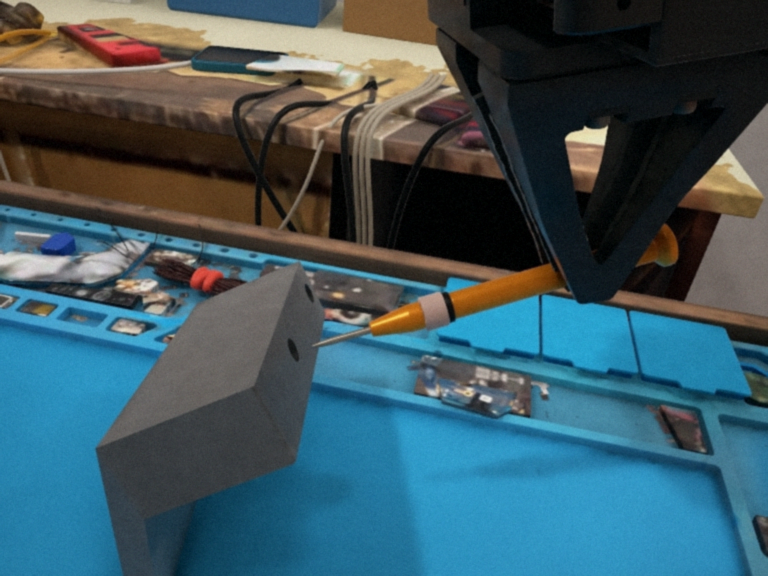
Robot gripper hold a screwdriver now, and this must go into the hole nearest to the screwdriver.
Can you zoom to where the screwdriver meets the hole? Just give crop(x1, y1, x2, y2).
crop(250, 250, 400, 400)
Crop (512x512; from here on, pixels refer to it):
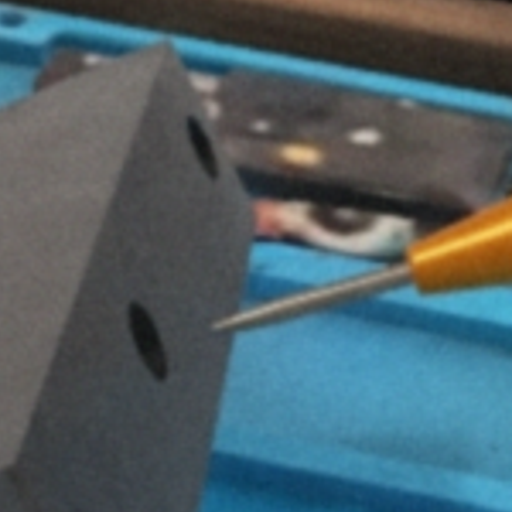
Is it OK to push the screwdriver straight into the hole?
Not yet. Swing the screwdriver's tail end 5° up in the image and 10° towards the camera, pivoting on its leading end. Shift the screwdriver 1.1 mm up in the image and 3.2 mm towards the camera. Then guide it straight in.
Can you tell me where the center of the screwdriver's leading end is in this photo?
(211, 330)
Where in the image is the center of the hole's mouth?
(148, 341)
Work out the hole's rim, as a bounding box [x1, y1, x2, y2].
[128, 301, 167, 381]
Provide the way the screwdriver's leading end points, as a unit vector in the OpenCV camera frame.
[-0.96, 0.28, -0.04]
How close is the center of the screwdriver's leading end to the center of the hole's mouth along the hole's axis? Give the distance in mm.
4.7 mm
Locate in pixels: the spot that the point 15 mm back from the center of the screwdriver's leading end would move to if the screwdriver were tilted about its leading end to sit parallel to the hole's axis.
(370, 267)
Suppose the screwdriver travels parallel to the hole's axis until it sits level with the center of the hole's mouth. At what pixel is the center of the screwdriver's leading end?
(163, 349)
